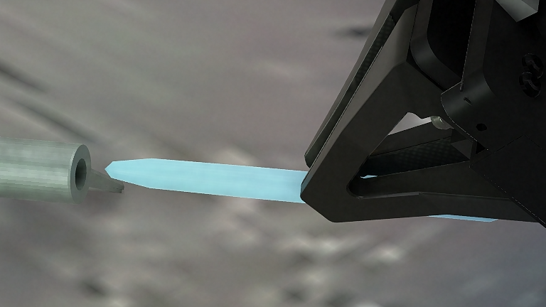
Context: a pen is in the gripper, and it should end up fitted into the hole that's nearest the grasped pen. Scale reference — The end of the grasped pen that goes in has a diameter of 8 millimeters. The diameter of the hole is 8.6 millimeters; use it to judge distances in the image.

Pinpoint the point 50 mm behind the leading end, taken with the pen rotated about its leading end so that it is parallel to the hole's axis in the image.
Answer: (282, 184)
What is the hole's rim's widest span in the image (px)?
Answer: 32 px
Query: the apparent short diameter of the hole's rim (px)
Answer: 11 px
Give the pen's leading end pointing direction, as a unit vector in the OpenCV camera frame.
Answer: [-0.98, -0.09, 0.17]
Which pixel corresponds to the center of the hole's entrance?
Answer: (80, 174)
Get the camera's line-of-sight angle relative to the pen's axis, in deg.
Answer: 76°
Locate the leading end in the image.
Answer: (104, 169)
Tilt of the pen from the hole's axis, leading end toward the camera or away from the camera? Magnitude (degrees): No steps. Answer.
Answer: toward, 5°
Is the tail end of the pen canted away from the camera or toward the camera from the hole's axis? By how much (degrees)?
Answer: away, 5°
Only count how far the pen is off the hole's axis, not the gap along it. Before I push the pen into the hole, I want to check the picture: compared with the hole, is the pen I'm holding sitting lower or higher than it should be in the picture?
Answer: higher
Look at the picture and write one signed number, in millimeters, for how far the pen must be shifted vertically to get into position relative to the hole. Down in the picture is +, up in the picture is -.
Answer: +2.0 mm
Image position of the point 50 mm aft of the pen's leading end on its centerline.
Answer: (285, 185)
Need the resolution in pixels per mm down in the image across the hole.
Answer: 3.7
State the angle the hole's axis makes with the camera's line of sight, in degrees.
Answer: 70°
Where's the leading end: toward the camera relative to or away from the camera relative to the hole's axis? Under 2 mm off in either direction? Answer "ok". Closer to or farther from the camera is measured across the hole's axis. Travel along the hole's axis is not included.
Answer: away
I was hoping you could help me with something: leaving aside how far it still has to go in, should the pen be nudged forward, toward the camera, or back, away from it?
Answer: forward
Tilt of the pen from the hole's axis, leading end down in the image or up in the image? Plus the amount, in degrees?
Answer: 0°
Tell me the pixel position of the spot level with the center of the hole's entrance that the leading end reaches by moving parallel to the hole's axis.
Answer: (86, 167)
